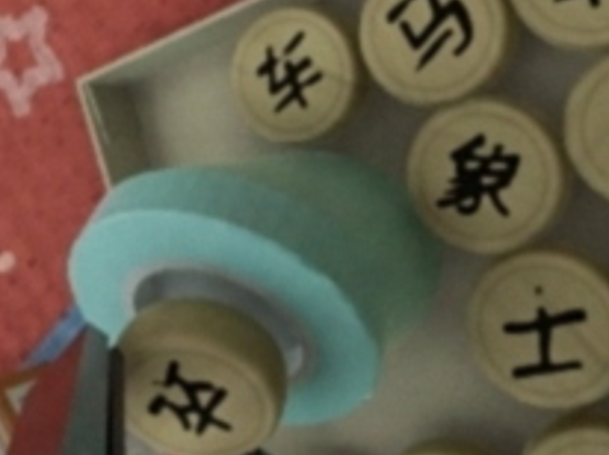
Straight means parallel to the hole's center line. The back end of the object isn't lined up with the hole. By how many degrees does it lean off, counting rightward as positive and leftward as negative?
+6°
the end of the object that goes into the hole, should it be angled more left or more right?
right
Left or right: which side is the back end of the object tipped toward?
Right
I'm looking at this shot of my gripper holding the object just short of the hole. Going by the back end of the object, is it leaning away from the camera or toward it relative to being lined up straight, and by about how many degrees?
Toward the camera, 14°
